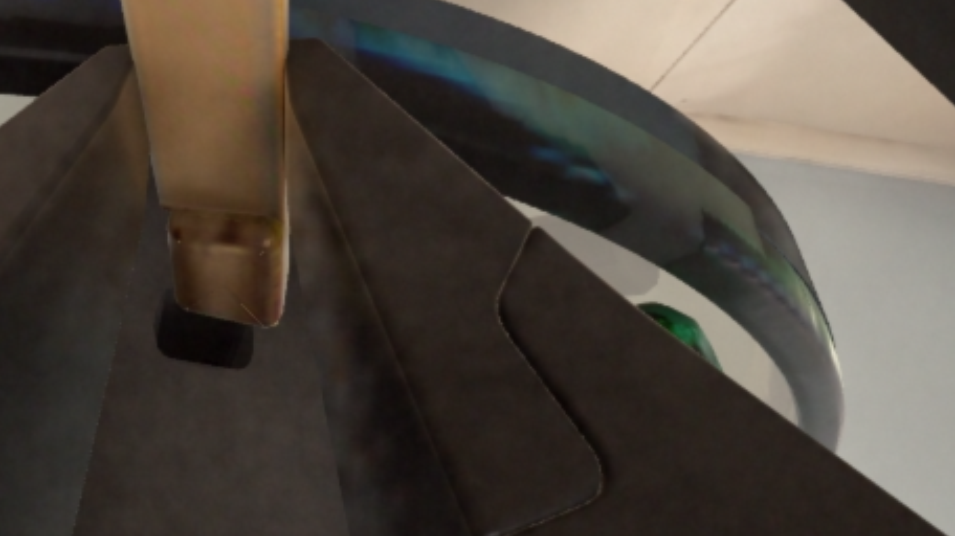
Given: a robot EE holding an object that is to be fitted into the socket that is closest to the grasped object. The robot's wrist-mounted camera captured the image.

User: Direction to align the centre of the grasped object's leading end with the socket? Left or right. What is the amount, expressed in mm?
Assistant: Left, 2.9 mm
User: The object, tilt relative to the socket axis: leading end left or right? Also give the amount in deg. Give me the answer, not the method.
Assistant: Right, 13°
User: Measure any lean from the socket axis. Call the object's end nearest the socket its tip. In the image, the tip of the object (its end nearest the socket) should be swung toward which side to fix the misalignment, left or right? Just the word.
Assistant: left
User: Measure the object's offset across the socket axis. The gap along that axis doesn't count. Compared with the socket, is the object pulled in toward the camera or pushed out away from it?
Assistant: Pulled in
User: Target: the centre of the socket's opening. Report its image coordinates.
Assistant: (203, 325)
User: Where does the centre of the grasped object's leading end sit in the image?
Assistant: (233, 291)
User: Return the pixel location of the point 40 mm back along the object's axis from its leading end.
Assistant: (214, 67)
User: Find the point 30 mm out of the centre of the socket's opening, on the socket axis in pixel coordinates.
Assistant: (230, 232)
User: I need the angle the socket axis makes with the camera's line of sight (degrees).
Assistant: 28°
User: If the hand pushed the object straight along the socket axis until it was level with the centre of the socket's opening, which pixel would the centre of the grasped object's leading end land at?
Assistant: (204, 381)
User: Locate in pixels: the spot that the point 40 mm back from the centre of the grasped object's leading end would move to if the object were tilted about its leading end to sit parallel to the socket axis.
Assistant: (299, 87)
